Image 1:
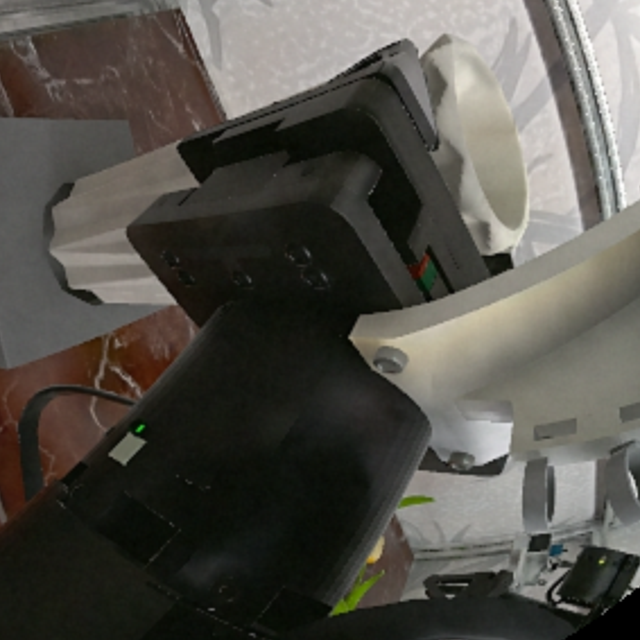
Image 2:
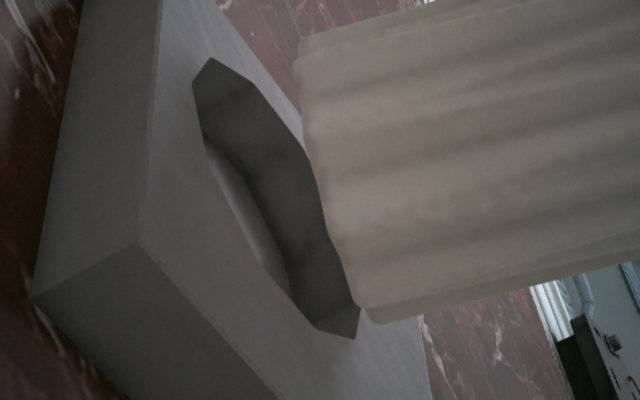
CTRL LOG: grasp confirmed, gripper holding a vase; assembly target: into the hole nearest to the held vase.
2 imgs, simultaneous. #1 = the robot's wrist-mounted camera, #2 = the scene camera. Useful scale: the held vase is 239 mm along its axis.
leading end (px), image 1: [106, 238]
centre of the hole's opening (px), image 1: [95, 240]
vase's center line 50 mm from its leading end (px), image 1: [150, 231]
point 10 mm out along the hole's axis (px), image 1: [105, 238]
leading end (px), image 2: [333, 183]
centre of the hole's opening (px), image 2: [282, 197]
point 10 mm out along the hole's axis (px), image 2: [312, 181]
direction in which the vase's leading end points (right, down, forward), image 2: [-0.96, 0.25, 0.14]
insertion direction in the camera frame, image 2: [-0.85, 0.45, 0.27]
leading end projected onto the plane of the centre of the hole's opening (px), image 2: [289, 206]
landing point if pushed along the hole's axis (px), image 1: [91, 240]
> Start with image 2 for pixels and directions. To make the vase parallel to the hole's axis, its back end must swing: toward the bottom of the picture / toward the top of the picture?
up
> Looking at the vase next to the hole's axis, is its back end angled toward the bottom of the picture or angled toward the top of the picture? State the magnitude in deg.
down, 13 degrees
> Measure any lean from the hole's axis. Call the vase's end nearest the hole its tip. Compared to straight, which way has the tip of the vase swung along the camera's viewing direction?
Toward the camera
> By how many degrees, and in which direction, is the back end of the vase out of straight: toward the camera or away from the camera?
8°, away from the camera
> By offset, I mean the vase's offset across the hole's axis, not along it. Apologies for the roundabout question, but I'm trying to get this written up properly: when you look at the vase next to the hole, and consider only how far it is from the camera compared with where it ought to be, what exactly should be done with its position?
Move it closer to the camera
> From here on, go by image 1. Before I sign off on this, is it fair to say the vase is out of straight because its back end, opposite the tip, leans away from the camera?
No
